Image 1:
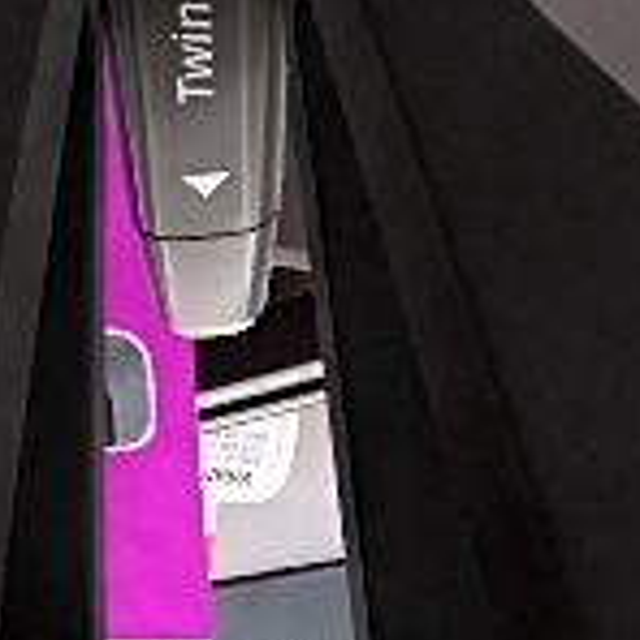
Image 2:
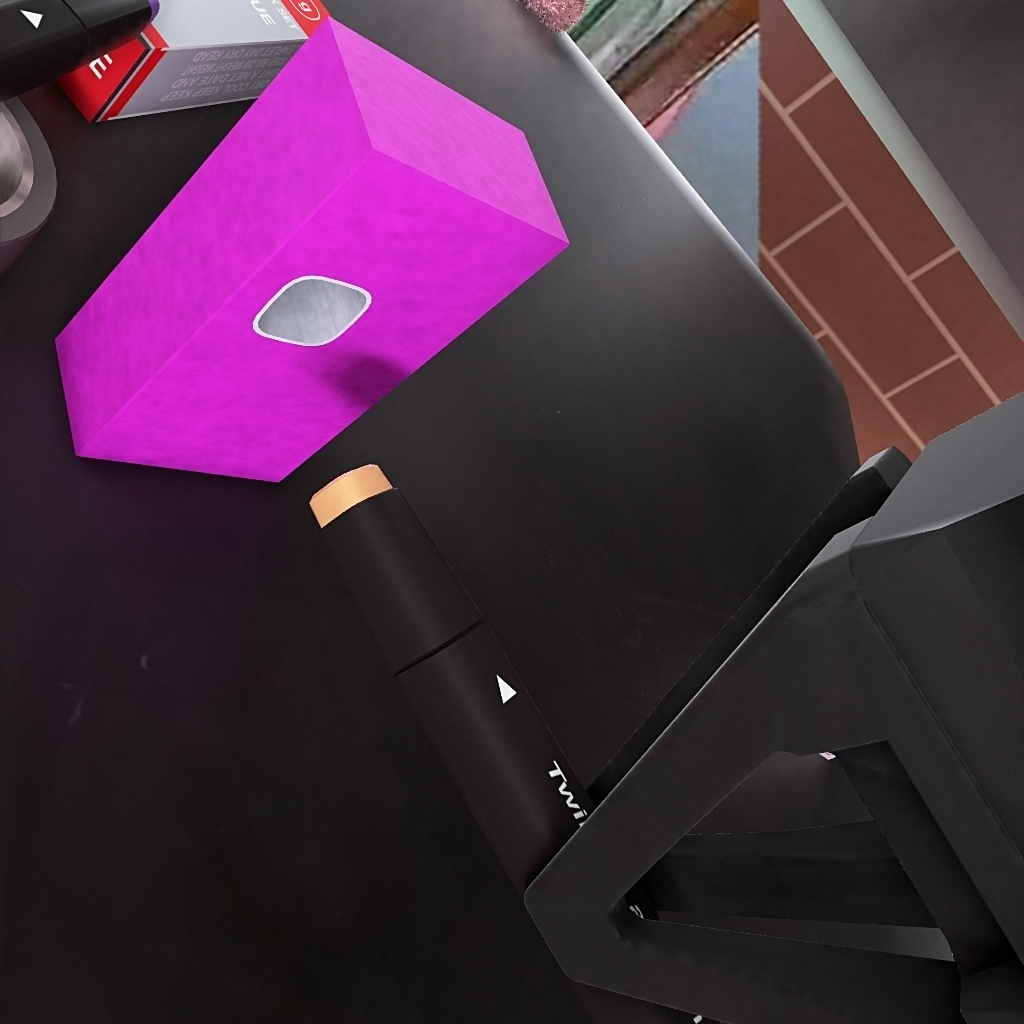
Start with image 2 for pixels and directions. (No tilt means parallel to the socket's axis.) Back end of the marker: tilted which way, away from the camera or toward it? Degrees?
Away from the camera, 16°

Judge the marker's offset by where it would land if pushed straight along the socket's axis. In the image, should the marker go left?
No

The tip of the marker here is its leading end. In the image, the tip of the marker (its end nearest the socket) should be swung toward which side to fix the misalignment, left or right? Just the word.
right

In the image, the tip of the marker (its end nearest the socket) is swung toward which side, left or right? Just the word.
left

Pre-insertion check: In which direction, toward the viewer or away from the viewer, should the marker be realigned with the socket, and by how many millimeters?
Away from the viewer, 3 mm

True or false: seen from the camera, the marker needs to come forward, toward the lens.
False

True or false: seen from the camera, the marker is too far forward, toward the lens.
True
